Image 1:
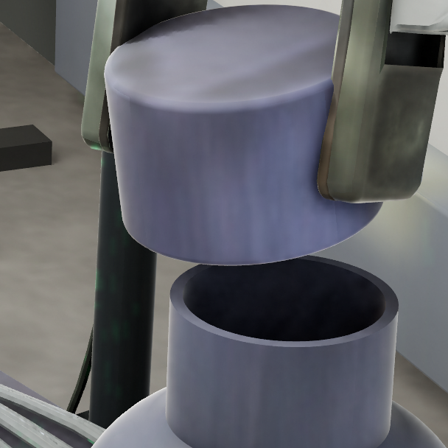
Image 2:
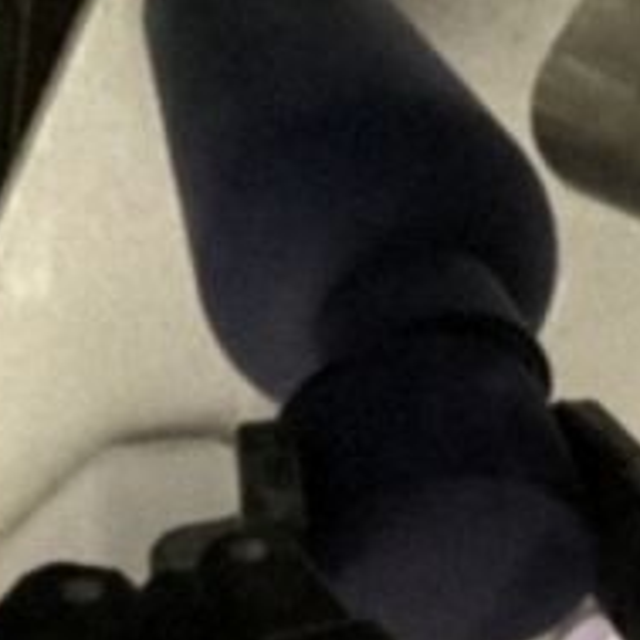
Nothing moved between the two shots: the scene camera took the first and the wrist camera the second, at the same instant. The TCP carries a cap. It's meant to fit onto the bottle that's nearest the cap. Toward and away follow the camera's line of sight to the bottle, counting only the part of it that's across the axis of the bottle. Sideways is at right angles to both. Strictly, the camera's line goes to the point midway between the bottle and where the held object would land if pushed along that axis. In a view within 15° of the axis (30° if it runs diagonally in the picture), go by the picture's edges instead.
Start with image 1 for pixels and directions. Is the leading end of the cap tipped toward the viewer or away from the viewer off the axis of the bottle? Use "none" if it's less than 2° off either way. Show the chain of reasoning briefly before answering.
Leading end at (253, 207)
20 mm back along its center line: (241, 94)
If it were straight, that would be at (259, 90)
The difference has a component of 2.7 px toward the viewer
At about 2.12 px/mm, that's 2.7 / 2.12 = 1.3 mm
Its rear end leans asin(1.3 / 20) = 4° that way, so its leading end points away from the viewer
Final answer: Away
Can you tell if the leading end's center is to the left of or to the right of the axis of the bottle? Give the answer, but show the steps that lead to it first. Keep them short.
Leading end at (253, 207), bottle at (284, 297)
Gap along the axis ≈ 11.7 mm
Pushed straight on, it lands at (250, 274)
Its miss has a component of 34.7 px to the left
Scale that way ≈ 6.22 px/mm
Offset = 34.7 / 6.22 = 5.6 mm
Final answer: Left
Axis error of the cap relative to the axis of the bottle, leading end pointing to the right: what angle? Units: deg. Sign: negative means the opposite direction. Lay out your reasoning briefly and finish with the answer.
Leading end at (253, 207)
20 mm back along its center line: (241, 94)
If it were straight, that would be at (259, 90)
The difference has a component of 17.3 px to the left
At about 6.33 px/mm, that's 17.3 / 6.33 = 2.7 mm
Its rear end leans asin(2.7 / 20) = 8° that way, so its leading end points to the right
Final answer: 8
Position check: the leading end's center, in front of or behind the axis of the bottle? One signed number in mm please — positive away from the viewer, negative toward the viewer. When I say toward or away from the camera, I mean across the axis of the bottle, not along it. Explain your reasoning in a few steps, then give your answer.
Image 1: leading end at (253, 207), bottle at (284, 297)
Image 2: leading end at (408, 434), bottle at (443, 403)
Let g be the gap along the axis, d the offset away from image 1's camera, and s the offset to the right in image 1
s ≈ -5.6 mm
In image 1 it looks 14.1 mm out along the axis: 0.91 g + 0.41 d = 14.1
In image 2 it looks 2.0 mm out along the axis: 0.66 g - 0.74 d - 0.12 s = 2.0
Solving: g = 11.6 mm, d = 8.6 mm
Final answer: 8.6
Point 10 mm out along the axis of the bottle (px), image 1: (287, 239)
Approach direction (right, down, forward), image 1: [-0.04, 0.94, 0.34]
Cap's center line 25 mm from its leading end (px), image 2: (441, 568)
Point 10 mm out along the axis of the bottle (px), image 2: (462, 442)
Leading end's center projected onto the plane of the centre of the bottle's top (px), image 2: (388, 389)
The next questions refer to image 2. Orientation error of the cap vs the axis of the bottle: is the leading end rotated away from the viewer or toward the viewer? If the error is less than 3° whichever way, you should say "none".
Toward
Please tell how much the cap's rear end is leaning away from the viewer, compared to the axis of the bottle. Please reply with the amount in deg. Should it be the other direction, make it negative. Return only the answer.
5
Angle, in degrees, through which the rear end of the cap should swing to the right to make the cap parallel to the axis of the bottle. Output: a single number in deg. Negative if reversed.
7
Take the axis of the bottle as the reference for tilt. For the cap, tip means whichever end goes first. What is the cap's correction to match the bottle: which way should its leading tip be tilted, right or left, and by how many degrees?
Left, 7 degrees
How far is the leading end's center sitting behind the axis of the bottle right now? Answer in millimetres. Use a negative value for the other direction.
-7.4
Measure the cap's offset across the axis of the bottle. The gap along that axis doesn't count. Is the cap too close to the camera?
Yes.
